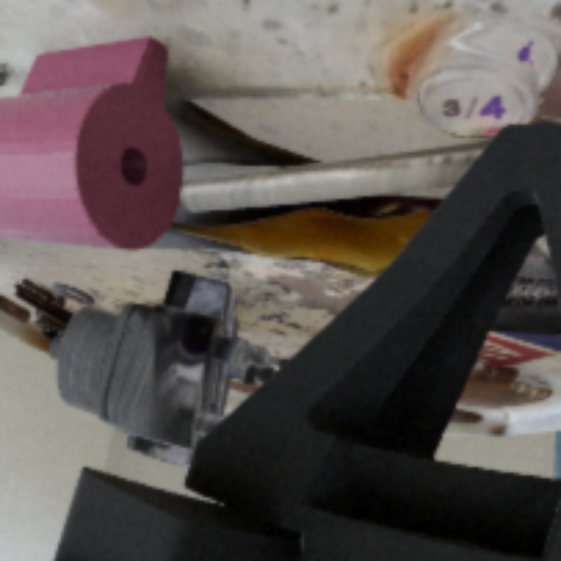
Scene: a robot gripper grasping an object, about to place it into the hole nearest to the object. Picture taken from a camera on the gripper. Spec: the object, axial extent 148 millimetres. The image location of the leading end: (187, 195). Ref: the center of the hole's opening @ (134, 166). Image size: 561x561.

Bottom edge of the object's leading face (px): (189, 212)
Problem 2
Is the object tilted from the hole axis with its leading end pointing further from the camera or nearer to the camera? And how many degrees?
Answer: Further, 1°
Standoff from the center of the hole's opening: 19.5 mm
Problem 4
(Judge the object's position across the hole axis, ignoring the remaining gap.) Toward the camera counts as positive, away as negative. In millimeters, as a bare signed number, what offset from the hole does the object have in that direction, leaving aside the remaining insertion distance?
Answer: 3.3
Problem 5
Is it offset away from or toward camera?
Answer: Toward
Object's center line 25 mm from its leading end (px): (278, 187)
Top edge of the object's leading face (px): (185, 178)
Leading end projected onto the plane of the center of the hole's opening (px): (126, 195)
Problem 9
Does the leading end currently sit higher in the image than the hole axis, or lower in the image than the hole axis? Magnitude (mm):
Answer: Lower, 7.0 mm
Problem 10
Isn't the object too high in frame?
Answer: No
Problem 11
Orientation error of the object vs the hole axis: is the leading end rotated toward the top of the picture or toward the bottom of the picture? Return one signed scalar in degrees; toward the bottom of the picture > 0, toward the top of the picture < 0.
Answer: +3
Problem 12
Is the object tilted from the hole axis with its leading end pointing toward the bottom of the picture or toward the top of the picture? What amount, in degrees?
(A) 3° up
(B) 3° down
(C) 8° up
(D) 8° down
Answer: B
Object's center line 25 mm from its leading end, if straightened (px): (280, 194)
